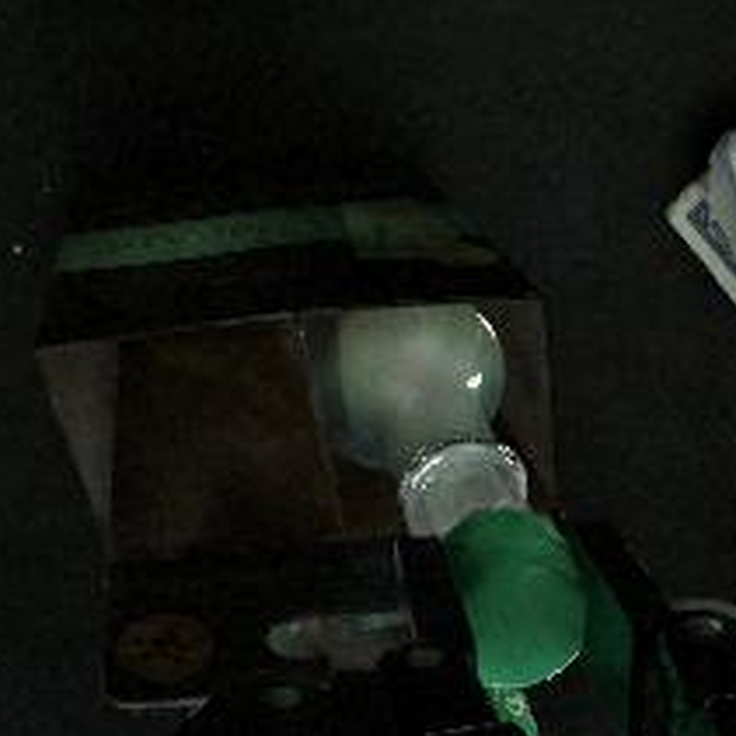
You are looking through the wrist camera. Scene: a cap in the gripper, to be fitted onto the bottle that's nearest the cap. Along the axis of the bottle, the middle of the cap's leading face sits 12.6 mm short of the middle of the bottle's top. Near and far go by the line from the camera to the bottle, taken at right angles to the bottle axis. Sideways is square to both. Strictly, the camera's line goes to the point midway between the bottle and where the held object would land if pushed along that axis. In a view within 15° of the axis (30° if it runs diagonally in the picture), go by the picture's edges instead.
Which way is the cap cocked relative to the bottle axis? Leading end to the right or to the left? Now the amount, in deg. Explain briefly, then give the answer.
Leading end at (498, 570)
10 mm back along its center line: (509, 602)
If it were straight, that would be at (515, 606)
The difference has a component of 4.1 px to the left
At about 5.98 px/mm, that's 4.1 / 5.98 = 0.7 mm
Its tail end leans asin(0.7 / 10) = 4° that way, so its leading end points to the right
So: Right, 4°
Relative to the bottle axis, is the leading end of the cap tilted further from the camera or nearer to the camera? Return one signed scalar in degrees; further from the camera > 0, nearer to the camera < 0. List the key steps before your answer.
If it were straight, the cap would be seen about 42° from end-on
It's seen about 35° from end-on
Its tail end leans 42 - 35 = 7° nearer to the camera, so its leading end points further from the camera
So: 7
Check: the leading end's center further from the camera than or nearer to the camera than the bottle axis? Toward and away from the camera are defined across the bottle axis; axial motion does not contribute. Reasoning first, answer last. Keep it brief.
Leading end at (498, 570), bottle at (486, 545)
Gap along the axis ≈ 12.6 mm
Pushed straight on, it lands at (479, 529)
Its miss has a component of 16.8 px nearer to the camera
Scale that way ≈ 4.14 px/mm
Offset = 16.8 / 4.14 = 4.1 mm
So: Nearer
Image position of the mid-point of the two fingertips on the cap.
(503, 582)
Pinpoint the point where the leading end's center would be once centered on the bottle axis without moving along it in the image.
(505, 586)
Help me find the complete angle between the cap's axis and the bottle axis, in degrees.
8°
